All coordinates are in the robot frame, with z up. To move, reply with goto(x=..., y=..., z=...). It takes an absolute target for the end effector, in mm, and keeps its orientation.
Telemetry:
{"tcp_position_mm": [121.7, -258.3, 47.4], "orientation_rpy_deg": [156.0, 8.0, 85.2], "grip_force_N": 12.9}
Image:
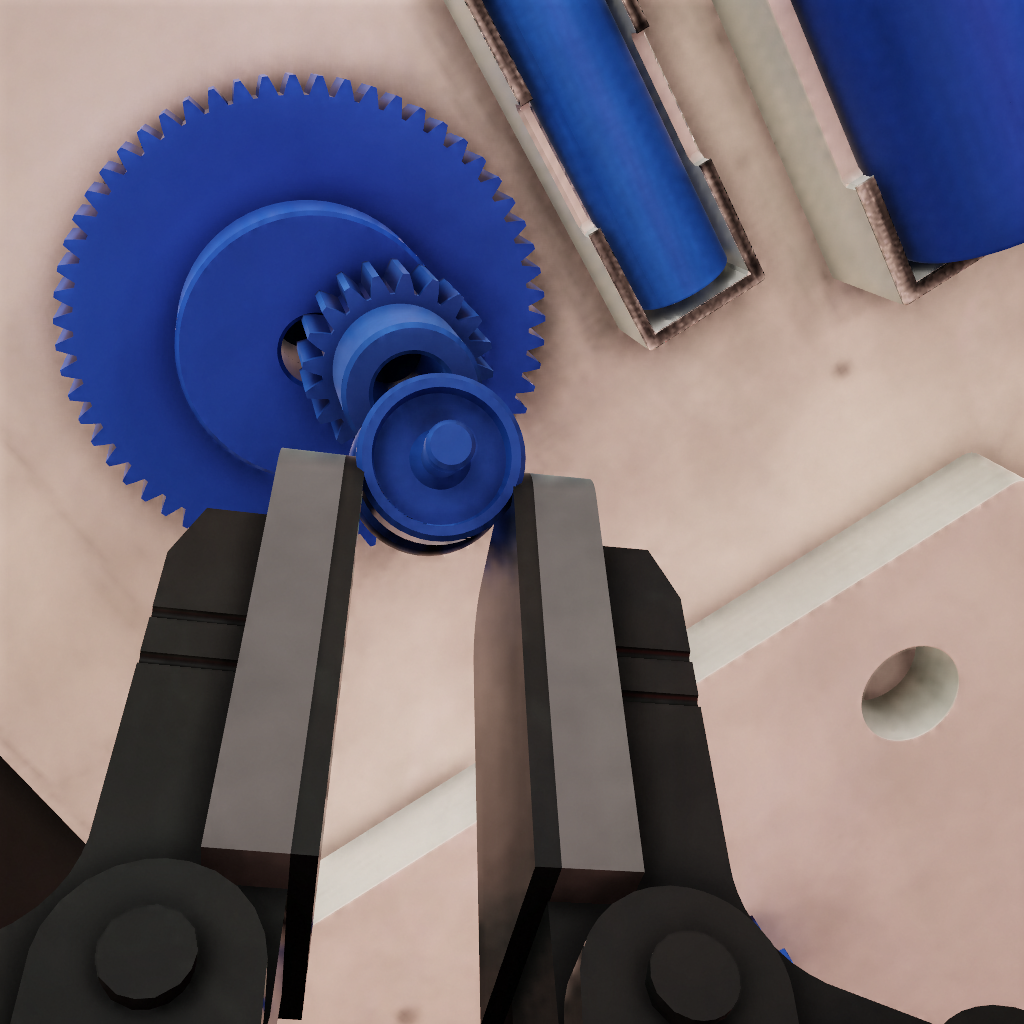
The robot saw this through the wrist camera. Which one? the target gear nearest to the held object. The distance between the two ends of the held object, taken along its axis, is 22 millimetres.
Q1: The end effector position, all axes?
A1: [121.7, -258.3, 47.4]

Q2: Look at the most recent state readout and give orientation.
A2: [156.0, 8.0, 85.2]
